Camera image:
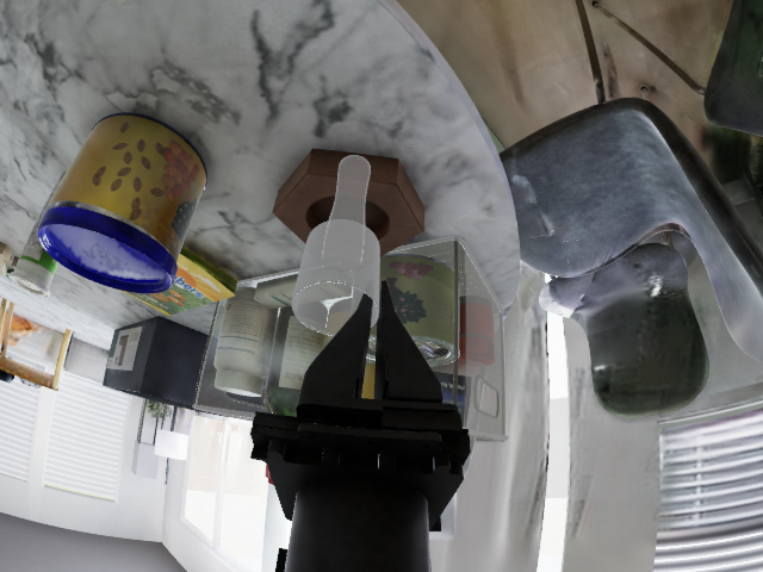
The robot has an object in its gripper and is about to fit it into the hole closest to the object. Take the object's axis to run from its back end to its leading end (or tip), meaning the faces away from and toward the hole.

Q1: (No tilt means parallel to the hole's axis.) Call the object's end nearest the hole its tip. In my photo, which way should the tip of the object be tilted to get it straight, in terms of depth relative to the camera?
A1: Toward the camera
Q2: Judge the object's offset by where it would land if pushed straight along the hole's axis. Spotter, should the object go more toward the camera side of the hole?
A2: Yes
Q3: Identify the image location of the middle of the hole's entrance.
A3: (347, 222)
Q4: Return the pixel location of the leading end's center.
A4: (343, 246)
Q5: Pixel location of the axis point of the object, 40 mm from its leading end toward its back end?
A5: (335, 299)
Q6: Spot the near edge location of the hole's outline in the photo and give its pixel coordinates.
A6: (351, 196)
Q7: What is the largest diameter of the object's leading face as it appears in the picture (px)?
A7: 73 px
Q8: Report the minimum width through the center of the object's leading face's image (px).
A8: 52 px
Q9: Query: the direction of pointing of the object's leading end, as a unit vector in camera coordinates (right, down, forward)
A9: [0.03, -0.76, 0.64]
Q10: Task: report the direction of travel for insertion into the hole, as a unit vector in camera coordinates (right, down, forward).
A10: [0.08, -0.90, 0.42]
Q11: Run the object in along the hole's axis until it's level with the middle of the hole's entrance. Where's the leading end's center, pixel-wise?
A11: (345, 234)
